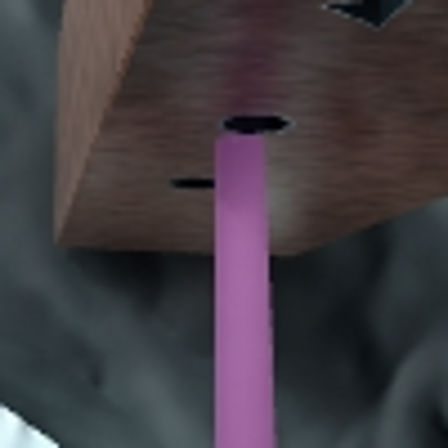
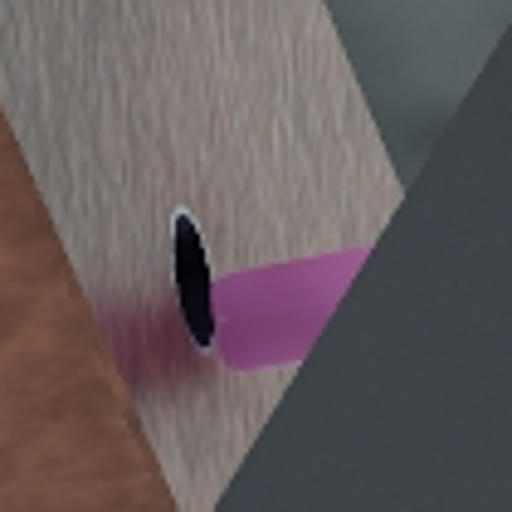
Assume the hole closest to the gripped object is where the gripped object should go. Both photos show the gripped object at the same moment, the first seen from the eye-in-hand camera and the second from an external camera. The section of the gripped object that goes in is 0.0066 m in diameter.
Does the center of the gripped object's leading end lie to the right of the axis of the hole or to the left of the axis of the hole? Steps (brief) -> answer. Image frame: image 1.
Leading end at [239, 138], hole at [255, 124]
Gap along the axis ≈ 0.8 mm
Pushed straight in, it lands at [239, 130]
Its miss has a component of 15.7 px to the left
Scale that way ≈ 9.34 px/mm
Offset = 15.7 / 9.34 = 1.7 mm
So: left
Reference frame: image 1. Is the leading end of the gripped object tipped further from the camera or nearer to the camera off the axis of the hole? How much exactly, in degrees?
nearer, 4°
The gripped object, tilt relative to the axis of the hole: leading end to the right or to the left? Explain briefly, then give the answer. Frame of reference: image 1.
Leading end at [239, 138]
30 mm back along its center line: [244, 411]
If it were straight, that would be at [230, 412]
The difference has a component of 13.9 px to the right
At about 8.89 px/mm, that's 13.9 / 8.89 = 1.6 mm
Its rear end leans asin(1.6 / 30) = 3° that way, so its leading end points to the left
So: left
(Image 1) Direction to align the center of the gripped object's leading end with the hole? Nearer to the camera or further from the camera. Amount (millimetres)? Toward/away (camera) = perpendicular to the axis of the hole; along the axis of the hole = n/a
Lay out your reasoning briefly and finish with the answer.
Image 1: leading end at [239, 138], hole at [255, 124]
Image 2: leading end at [221, 325], hole at [193, 280]
Let g be the gap along the axis, d the offset away from image 1's camera, and s the offset to the right in image 1
s ≈ -1.7 mm
In image 1 it looks 1.4 mm out along the axis: 0.97 g + 0.26 d = 1.4
In image 2 it looks 2.6 mm across the axis (down is positive): 0.54 d - 0.84 s = 2.6
Solving: g = 0.9 mm, d = 2.2 mm
So: nearer, 2.2 mm
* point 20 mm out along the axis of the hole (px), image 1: [249, 314]
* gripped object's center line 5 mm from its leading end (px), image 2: [314, 309]
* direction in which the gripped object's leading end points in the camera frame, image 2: [-0.97, 0.18, 0.18]
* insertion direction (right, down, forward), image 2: [-0.95, 0.17, 0.27]
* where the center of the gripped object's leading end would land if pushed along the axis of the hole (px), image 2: [206, 328]
